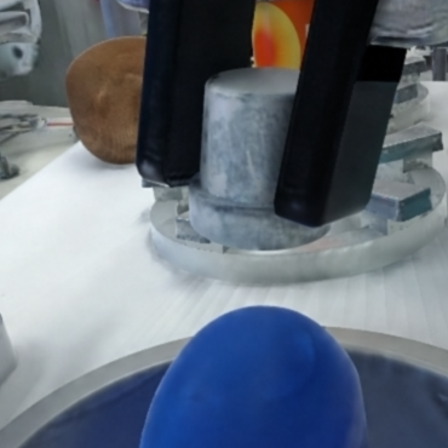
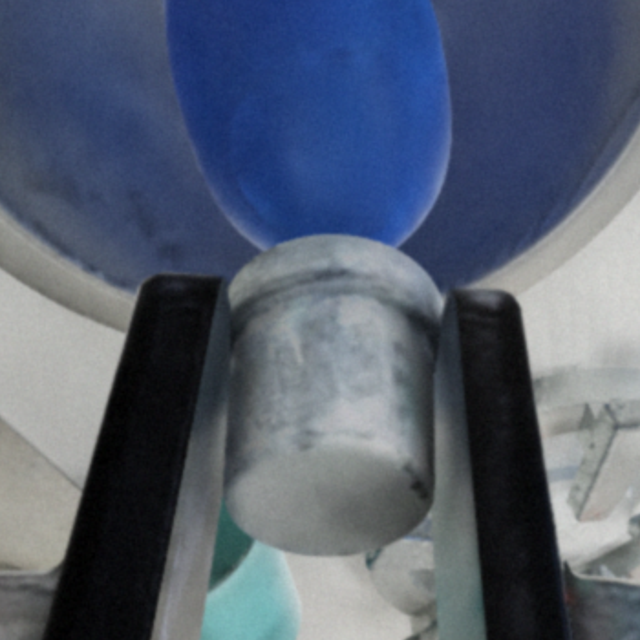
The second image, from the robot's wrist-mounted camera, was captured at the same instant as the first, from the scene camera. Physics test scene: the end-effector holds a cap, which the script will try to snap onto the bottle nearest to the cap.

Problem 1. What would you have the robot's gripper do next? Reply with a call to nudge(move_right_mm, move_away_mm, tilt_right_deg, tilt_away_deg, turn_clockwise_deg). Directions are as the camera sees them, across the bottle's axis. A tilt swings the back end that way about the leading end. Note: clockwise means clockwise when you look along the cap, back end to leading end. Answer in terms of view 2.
nudge(3.5, -2.8, 8, 0, 0)
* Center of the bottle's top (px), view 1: [249, 324]
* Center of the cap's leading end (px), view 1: [261, 218]
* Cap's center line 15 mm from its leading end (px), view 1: [263, 136]
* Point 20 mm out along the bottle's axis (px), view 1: [237, 228]
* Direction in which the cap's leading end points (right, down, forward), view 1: [0.02, 0.86, 0.50]
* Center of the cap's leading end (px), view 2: [334, 321]
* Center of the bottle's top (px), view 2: [338, 198]
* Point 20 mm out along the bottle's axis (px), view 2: [360, 292]
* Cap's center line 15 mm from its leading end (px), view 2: [332, 423]
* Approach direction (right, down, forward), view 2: [-0.19, -0.63, 0.75]
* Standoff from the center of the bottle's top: 20.9 mm
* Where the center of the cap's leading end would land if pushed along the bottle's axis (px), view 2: [316, 220]
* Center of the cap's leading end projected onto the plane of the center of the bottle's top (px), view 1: [272, 319]
